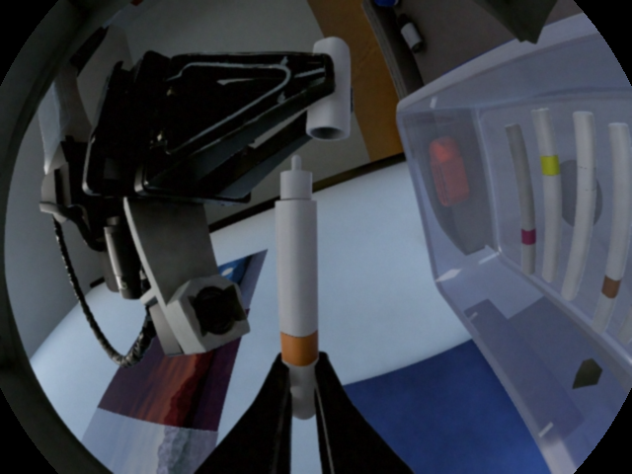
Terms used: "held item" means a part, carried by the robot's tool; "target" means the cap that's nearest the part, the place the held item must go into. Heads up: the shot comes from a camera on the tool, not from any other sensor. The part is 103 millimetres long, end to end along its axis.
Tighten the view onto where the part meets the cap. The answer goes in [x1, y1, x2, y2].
[200, 110, 380, 290]
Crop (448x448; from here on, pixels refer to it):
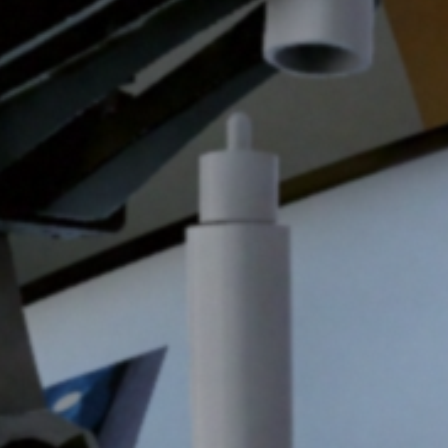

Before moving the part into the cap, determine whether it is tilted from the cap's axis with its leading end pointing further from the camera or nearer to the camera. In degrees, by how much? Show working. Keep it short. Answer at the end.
If it were straight, the part would be seen about 74° from end-on
It's seen about 75° from end-on
Its rear end leans 75 - 74 = 1° further from the camera, so its leading end points nearer to the camera
So: nearer, 1 deg

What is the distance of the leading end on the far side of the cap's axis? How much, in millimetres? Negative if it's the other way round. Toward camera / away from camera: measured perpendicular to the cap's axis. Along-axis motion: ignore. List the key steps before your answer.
Leading end at (238, 112), cap at (317, 59)
Gap along the axis ≈ 5.8 mm
Pushed straight in, it lands at (241, 72)
Its miss has a component of 17.5 px further from the camera
Scale that way ≈ 2.6 px/mm
Offset = 17.5 / 2.6 = 6.7 mm
So: 6.7

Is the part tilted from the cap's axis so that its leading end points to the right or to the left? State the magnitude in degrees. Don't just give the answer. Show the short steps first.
Leading end at (238, 112)
30 mm back along its center line: (240, 334)
If it were straight, that would be at (225, 335)
The difference has a component of 14.9 px to the right
At about 7.54 px/mm, that's 14.9 / 7.54 = 2.0 mm
Its rear end leans asin(2.0 / 30) = 4° that way, so its leading end points to the left
So: left, 4 deg

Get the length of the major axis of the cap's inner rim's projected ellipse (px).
88 px

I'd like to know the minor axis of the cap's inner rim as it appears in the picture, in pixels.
31 px

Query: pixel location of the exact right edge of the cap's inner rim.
(361, 63)

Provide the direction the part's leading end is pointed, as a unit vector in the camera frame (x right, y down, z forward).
[-0.01, -1.00, -0.08]

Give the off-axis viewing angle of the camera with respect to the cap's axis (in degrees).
69 deg

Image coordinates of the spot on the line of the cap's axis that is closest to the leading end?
(315, 102)
